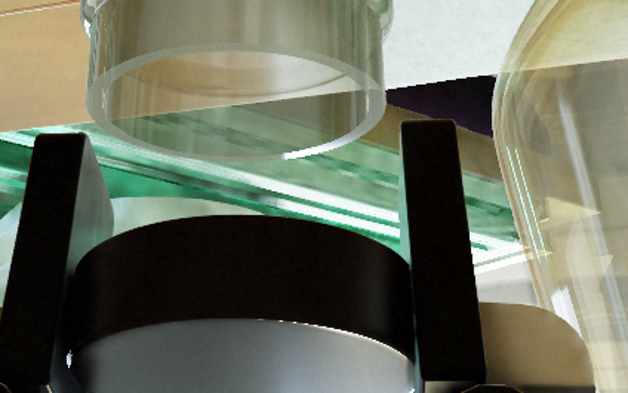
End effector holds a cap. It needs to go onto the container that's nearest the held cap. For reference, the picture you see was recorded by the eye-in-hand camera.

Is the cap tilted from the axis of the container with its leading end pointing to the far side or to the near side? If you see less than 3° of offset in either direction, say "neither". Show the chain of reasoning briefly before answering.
If it were straight, the cap would be seen about 76° from end-on
It's seen about 68° from end-on
Its back end leans 76 - 68 = 8° to the near side, so its leading end points to the far side
So: far side
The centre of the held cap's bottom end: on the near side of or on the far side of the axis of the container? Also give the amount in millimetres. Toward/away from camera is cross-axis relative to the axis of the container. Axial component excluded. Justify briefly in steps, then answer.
Leading end at (244, 287), container at (235, 109)
Gap along the axis ≈ 20.2 mm
Pushed straight on, it lands at (244, 141)
Its miss has a component of 31.9 px to the far side
Scale that way ≈ 2.85 px/mm
Offset = 31.9 / 2.85 = 11.2 mm
So: far side, 11.2 mm
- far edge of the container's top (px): (235, 162)
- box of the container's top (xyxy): [86, 44, 385, 161]
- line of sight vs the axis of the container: 67°
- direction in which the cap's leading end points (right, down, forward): [0.03, -0.82, 0.57]
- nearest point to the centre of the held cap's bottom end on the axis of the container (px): (233, 263)
